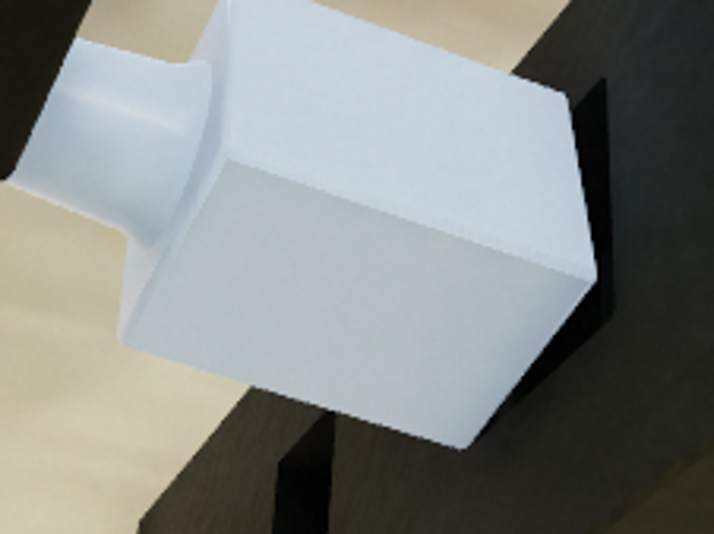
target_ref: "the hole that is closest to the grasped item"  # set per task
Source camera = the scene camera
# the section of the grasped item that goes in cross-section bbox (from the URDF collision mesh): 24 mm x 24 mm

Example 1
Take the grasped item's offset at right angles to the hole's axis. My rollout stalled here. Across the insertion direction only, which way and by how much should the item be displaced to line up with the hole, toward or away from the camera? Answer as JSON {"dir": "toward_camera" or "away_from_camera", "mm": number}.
{"dir": "toward_camera", "mm": 1.5}
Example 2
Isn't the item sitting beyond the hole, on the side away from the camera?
Yes
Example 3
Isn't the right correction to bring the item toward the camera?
Yes
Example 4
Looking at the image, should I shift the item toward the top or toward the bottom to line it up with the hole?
Shift it toward the top of the image.
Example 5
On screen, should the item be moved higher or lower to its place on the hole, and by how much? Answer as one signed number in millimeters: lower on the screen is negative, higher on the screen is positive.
+1.4 mm
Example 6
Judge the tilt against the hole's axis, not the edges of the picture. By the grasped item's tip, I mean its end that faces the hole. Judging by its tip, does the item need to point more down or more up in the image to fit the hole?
up
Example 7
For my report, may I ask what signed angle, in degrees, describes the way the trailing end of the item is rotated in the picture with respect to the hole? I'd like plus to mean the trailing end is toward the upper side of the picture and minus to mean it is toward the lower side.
+2°
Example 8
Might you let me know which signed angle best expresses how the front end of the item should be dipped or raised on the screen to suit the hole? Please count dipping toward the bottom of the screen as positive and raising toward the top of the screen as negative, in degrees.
-2°
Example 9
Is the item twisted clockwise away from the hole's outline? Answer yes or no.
No
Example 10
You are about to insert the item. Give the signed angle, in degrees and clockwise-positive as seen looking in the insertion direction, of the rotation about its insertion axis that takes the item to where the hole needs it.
+13°
